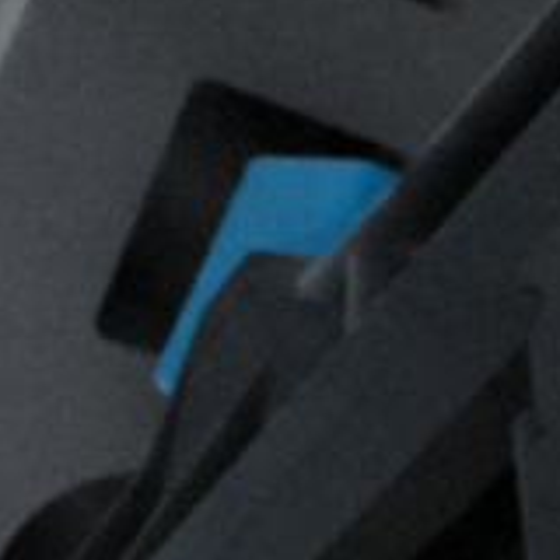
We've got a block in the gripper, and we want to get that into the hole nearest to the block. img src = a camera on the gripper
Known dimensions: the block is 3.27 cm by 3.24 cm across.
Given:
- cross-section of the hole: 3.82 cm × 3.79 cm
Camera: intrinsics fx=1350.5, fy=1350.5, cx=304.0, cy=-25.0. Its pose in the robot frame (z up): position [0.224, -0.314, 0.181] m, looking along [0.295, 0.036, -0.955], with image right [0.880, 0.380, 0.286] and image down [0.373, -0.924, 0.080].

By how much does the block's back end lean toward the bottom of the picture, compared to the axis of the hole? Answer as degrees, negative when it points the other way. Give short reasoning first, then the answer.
Leading end at (309, 315)
10 mm back along its center line: (336, 324)
If it were straight, that would be at (332, 341)
The difference has a component of 16.0 px toward the top of the picture
At about 7.75 px/mm, that's 16.0 / 7.75 = 2.1 mm
Its back end leans asin(2.1 / 10) = 12° that way, so its leading end points toward the bottom of the picture
Final answer: -12

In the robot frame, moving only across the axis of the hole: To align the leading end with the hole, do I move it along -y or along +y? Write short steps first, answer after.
Move right ≈ -2.8 mm, along [0.92, 0.40, 0.00]
Move toward the bottom of the picture ≈ -6.6 mm, along [0.40, -0.92, 0.00]
y: -2.8 × 0.4 + -6.6 × -0.92 = 5.0 mm
Final answer: +y

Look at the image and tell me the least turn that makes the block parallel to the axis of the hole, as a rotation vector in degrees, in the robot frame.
[12, 2, 0]

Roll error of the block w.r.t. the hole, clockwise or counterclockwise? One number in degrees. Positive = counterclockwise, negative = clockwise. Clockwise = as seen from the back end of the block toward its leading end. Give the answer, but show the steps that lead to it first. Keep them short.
Across its leading end, its midline runs from (259, 433) to (357, 203)
Matched to the hole, that would run from (270, 437) to (346, 198)
So it's rolled about 6° clockwise
Final answer: -6

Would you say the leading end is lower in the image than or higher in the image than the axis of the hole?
lower

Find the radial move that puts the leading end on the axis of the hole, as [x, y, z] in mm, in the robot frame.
[-5.2, 4.9, 0.0]

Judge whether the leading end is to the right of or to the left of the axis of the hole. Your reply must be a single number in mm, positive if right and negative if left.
2.8

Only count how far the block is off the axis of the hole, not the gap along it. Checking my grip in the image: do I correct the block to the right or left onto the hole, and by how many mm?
Left, 2.8 mm
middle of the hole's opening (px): (268, 247)
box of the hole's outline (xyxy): [88, 72, 436, 412]
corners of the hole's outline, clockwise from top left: (196, 72), (436, 165), (336, 412), (88, 333)
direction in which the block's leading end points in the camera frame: [-0.33, 0.13, 0.93]
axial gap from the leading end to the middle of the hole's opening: 10.5 mm
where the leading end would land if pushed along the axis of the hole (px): (287, 291)
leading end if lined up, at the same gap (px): (289, 268)
